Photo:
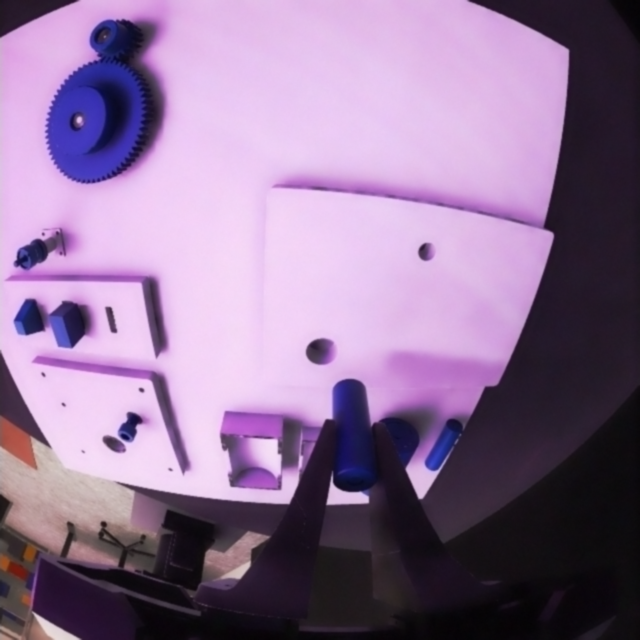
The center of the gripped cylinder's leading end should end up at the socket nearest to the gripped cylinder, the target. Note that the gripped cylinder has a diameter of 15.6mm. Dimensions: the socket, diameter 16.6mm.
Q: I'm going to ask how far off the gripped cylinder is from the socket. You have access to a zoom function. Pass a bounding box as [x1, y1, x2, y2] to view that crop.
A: [240, 310, 430, 500]
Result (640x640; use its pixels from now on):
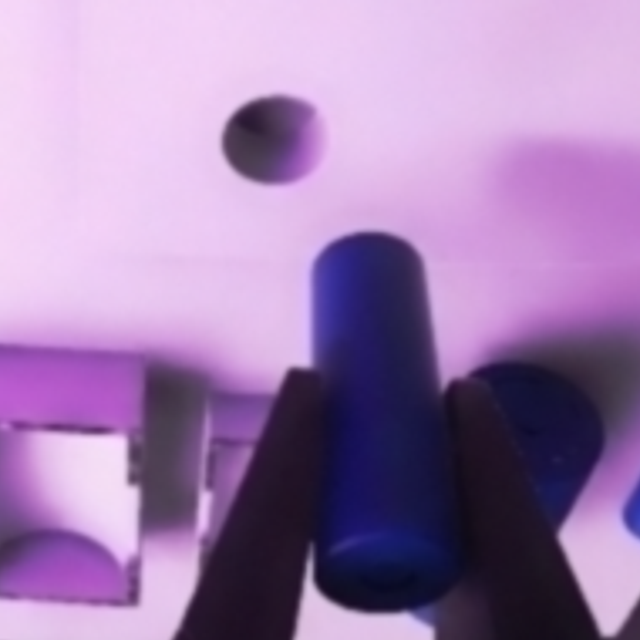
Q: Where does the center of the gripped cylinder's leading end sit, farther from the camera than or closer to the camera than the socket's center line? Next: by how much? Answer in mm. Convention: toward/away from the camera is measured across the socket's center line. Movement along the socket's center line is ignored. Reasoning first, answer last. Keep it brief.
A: Leading end at (367, 274), socket at (277, 141)
Gap along the axis ≈ 29.2 mm
Pushed straight in, it lands at (345, 148)
Its miss has a component of 16.5 px farther from the camera
Scale that way ≈ 5.19 px/mm
Offset = 16.5 / 5.19 = 3.2 mm
Answer: 3.2 mm farther
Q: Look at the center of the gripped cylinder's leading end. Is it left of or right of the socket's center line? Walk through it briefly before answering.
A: Leading end at (367, 274), socket at (277, 141)
Gap along the axis ≈ 29.2 mm
Pushed straight in, it lands at (345, 148)
Its miss has a component of 66.5 px right
Scale that way ≈ 6.43 px/mm
Offset = 66.5 / 6.43 = 10.3 mm
Answer: Right
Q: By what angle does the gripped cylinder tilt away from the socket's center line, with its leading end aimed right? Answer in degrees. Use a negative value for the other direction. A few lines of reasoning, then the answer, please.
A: Leading end at (367, 274)
30 mm back along its center line: (379, 441)
If it were straight, that would be at (398, 446)
The difference has a component of 17.7 px left
At about 8.74 px/mm, that's 17.7 / 8.74 = 2.0 mm
Its back end leans asin(2.0 / 30) = 4° that way, so its leading end points right
Answer: 4
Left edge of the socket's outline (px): (222, 149)
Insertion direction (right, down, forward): [-0.05, -0.50, 0.87]
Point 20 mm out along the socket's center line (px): (284, 224)
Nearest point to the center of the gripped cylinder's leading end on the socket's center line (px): (289, 267)
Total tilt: 5°
